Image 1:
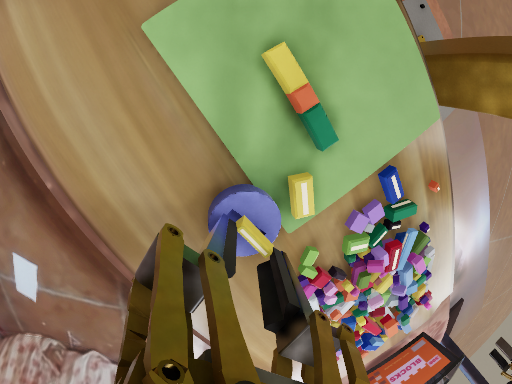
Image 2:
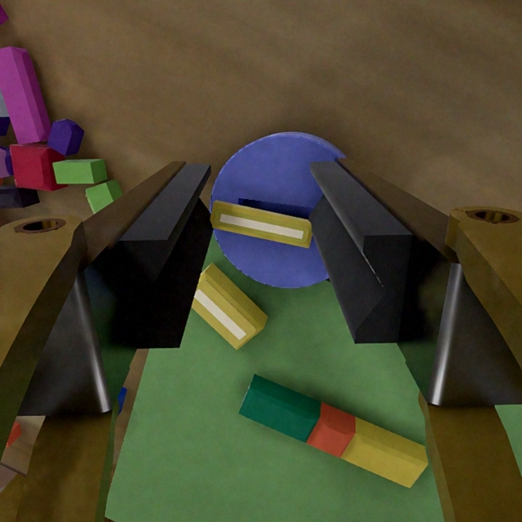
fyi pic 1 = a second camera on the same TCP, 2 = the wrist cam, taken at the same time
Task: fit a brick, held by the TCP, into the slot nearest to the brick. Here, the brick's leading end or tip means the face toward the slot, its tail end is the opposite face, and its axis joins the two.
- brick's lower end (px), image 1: (255, 233)
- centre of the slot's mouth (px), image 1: (245, 226)
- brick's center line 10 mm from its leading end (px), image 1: (254, 241)
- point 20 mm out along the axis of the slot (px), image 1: (251, 240)
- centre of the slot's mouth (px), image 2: (284, 217)
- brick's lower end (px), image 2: (261, 221)
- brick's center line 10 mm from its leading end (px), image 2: (261, 225)
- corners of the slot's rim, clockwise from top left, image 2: (238, 198), (335, 210), (331, 236), (236, 223)
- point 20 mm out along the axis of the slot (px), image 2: (274, 234)
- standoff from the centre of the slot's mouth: 5.6 mm
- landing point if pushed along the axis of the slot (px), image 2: (264, 217)
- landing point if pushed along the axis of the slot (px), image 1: (253, 230)
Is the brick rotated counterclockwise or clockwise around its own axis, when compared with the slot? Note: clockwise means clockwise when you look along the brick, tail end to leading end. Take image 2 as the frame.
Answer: clockwise
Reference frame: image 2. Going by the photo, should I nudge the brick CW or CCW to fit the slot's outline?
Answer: Nudge it 6° CCW.
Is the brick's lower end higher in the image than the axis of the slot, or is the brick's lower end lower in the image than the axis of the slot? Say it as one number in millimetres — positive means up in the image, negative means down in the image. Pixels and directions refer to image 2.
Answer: -0.5
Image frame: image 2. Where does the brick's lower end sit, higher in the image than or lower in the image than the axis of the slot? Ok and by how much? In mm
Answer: 0.5 mm lower
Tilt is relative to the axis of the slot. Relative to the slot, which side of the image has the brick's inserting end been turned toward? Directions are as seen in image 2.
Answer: Left
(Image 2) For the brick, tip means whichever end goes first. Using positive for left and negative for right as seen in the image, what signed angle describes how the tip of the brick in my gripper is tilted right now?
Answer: 12°
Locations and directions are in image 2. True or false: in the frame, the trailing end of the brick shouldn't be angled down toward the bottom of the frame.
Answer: False
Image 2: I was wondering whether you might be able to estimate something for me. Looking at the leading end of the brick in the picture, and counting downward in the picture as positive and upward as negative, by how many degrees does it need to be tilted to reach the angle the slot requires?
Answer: -9°
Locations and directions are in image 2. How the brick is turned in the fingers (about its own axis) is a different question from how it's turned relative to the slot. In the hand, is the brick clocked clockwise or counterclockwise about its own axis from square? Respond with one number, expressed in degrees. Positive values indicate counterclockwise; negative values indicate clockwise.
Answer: -13
